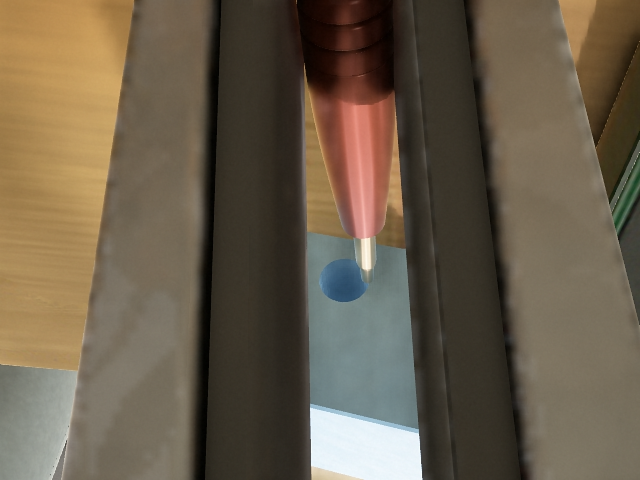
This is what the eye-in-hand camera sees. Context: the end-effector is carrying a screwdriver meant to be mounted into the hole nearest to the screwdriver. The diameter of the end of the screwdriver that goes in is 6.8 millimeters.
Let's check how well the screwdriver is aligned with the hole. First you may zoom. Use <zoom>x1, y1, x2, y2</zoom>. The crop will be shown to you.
<zoom>280, 180, 440, 340</zoom>
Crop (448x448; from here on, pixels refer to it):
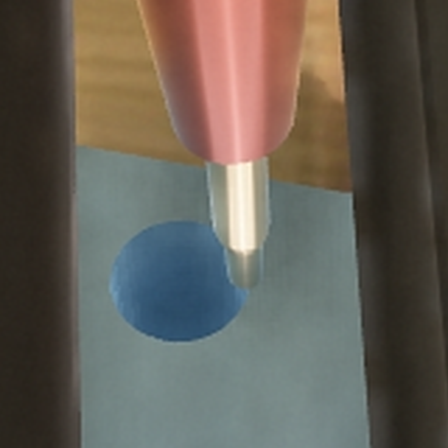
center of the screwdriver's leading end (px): [246, 289]
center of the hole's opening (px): [179, 279]
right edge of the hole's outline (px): [249, 276]
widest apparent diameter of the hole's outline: 139 px
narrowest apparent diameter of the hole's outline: 120 px
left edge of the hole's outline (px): [109, 283]
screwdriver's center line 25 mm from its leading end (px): [227, 51]
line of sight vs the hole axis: 30°
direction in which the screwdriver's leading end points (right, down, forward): [0.10, 0.54, 0.83]
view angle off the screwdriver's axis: 29°
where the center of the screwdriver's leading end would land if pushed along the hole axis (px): [247, 302]
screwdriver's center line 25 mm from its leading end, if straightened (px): [240, 48]
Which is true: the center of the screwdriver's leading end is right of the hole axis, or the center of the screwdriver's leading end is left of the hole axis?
right
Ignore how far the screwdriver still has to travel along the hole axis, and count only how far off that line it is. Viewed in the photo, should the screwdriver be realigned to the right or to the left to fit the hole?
Left
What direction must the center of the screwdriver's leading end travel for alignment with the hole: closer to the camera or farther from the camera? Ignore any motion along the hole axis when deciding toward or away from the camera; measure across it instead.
farther
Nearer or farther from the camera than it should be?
nearer
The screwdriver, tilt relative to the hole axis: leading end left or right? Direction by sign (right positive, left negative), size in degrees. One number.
1
